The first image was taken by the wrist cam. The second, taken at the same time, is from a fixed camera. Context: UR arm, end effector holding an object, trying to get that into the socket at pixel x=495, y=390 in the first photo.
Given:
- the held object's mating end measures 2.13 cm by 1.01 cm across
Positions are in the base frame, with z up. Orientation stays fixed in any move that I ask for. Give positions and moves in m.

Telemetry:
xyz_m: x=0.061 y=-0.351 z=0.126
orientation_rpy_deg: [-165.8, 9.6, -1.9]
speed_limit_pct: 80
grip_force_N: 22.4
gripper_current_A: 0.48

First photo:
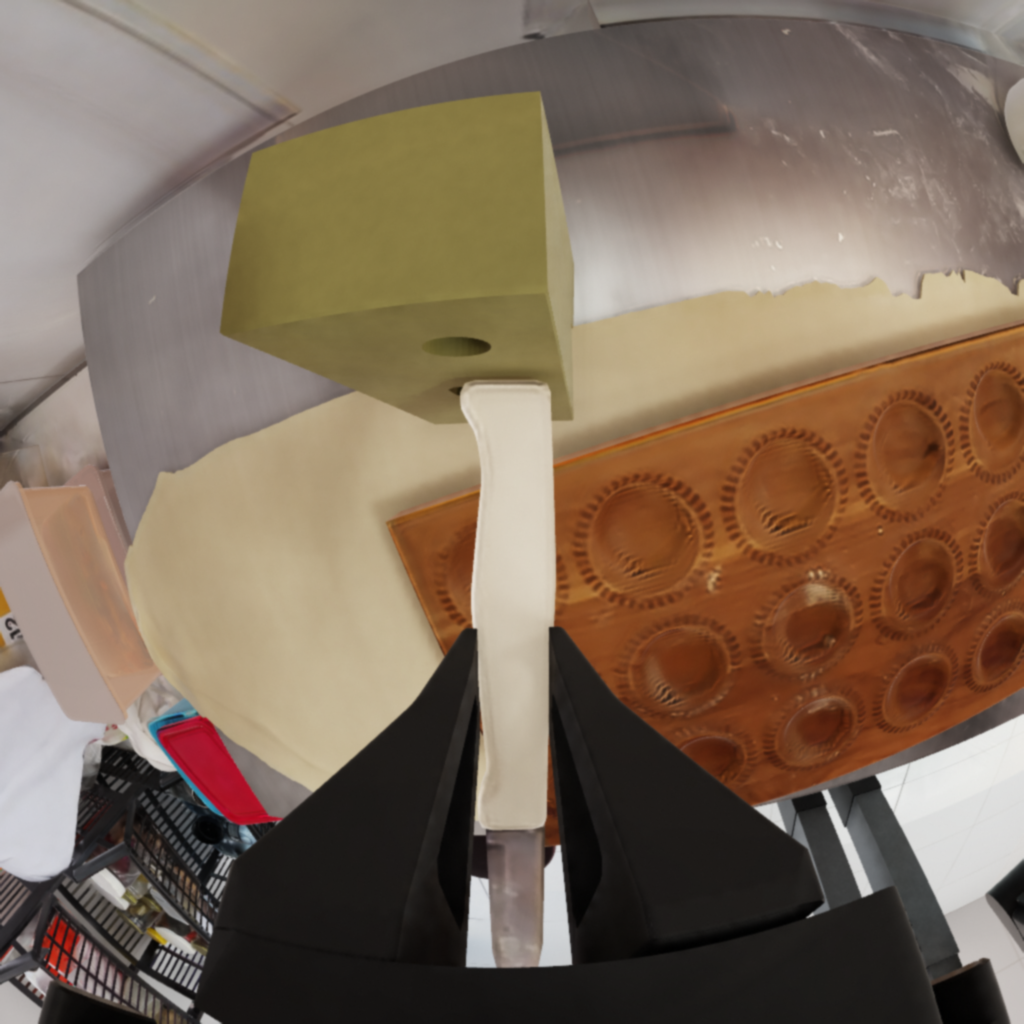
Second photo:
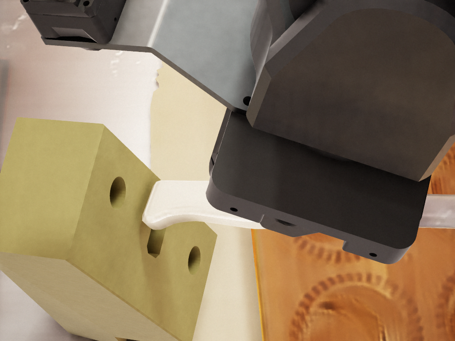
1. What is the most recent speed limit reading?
80%

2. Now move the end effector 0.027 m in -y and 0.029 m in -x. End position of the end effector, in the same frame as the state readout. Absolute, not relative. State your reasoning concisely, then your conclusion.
Now at x=0.061 y=-0.351 z=0.126
Move by x=-0.029 y=-0.027 z=0.000
x: 0.061 - 0.029 = 0.032
y: -0.351 - 0.027 = -0.378
z: 0.126 + 0.000 = 0.126
=> x=0.032 y=-0.378 z=0.126
